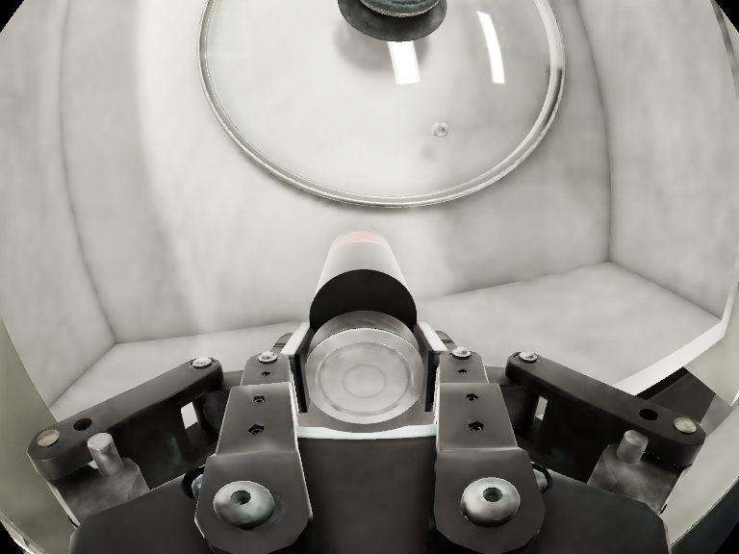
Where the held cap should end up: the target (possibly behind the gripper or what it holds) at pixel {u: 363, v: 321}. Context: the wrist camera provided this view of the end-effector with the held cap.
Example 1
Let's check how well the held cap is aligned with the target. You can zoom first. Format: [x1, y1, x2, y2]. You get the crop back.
[200, 210, 480, 490]
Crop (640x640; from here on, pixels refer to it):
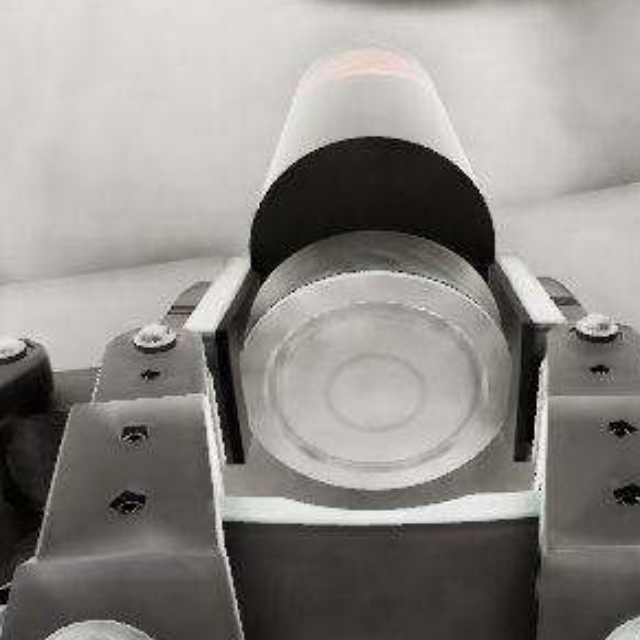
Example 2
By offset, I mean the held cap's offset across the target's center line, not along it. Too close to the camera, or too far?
Too far.
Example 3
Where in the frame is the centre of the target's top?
[373, 255]
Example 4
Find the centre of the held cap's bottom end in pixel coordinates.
[374, 344]
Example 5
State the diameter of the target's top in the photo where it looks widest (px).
248
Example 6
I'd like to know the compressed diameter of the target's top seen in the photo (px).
219
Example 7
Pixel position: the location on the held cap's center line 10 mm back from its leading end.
[375, 383]
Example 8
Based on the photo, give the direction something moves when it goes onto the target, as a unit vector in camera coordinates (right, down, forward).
[-0.04, -0.33, 0.94]
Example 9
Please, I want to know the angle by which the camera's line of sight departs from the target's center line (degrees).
27
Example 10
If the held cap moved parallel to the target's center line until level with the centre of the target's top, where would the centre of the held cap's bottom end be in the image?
[373, 315]
